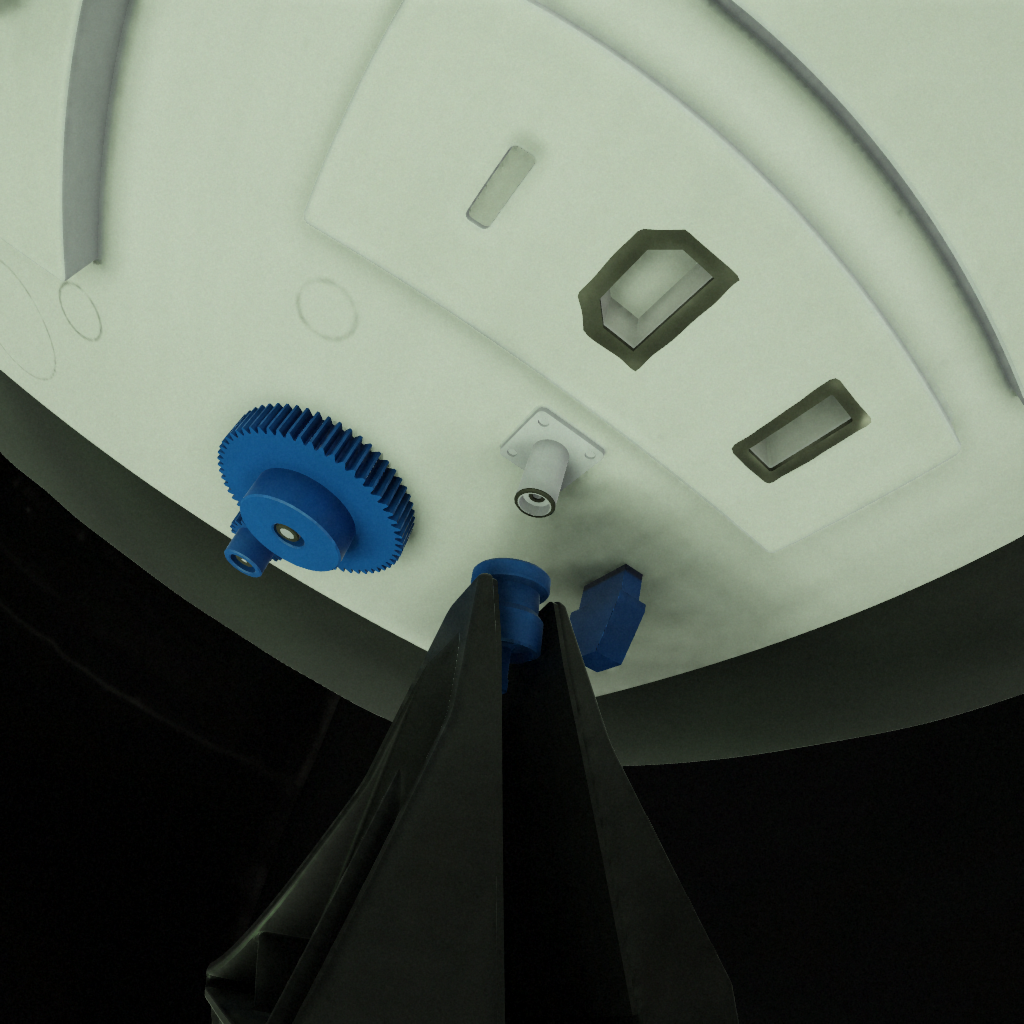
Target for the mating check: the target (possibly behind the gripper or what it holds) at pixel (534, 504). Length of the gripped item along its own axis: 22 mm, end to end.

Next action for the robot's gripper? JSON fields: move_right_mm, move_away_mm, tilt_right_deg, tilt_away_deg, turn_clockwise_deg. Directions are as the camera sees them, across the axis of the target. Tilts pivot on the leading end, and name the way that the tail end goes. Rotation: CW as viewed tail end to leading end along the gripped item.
{"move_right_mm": 0.0, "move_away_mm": -3.8, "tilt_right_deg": -9, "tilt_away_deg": -5, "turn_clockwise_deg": 0}
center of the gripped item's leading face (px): (512, 575)
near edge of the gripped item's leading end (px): (518, 557)
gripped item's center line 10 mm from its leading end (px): (504, 625)
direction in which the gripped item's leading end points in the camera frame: [0.13, -0.83, 0.55]
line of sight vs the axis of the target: 51 degrees
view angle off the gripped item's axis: 64 degrees
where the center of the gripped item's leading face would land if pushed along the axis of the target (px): (530, 516)
